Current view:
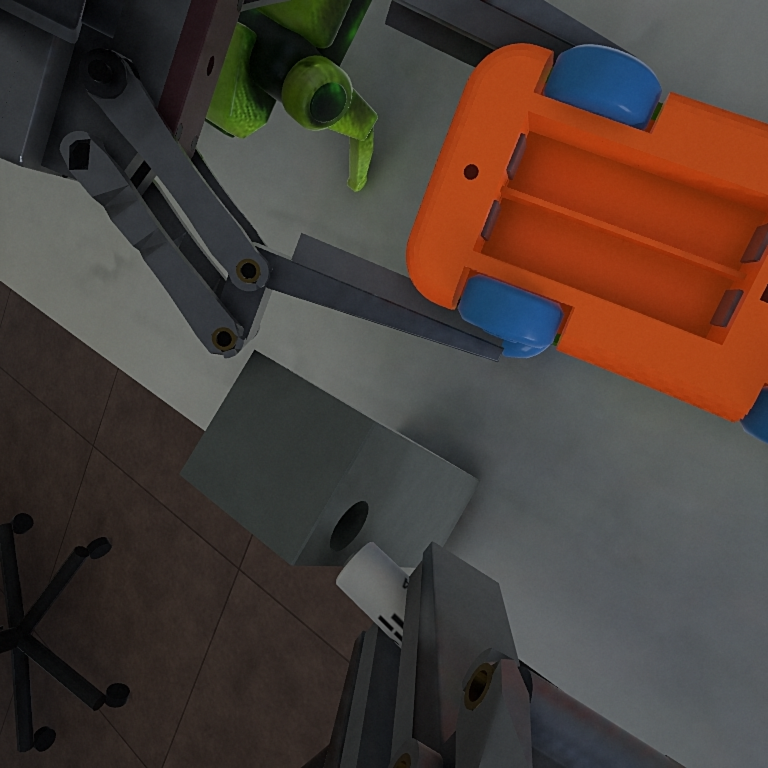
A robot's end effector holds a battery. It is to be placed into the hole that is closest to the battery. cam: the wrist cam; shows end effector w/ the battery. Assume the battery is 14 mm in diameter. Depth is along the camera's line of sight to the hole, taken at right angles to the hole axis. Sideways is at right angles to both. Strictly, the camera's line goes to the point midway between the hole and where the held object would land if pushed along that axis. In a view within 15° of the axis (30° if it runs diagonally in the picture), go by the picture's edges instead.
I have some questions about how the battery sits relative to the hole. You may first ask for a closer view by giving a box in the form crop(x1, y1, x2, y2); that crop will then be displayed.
crop(270, 440, 440, 610)
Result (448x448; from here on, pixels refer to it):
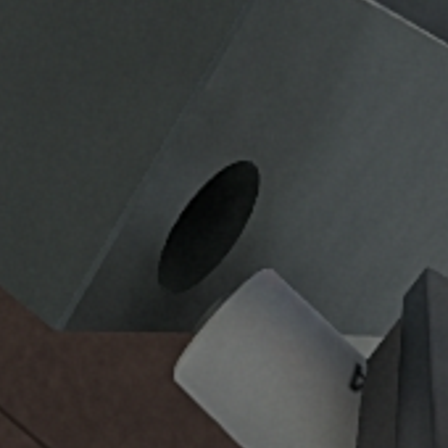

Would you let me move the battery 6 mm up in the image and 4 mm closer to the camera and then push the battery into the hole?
No. Swing the battery's back end 7° up in the image and 14° closer to the camera, pivoting on its leading end. Then make that move, and slide it straight in.

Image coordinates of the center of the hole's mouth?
(210, 227)

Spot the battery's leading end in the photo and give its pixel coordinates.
(211, 311)

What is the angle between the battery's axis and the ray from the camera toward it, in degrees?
82

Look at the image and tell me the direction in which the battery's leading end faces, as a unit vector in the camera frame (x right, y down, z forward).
[-0.74, -0.61, 0.28]

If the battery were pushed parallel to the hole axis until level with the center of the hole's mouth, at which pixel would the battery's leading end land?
(184, 291)
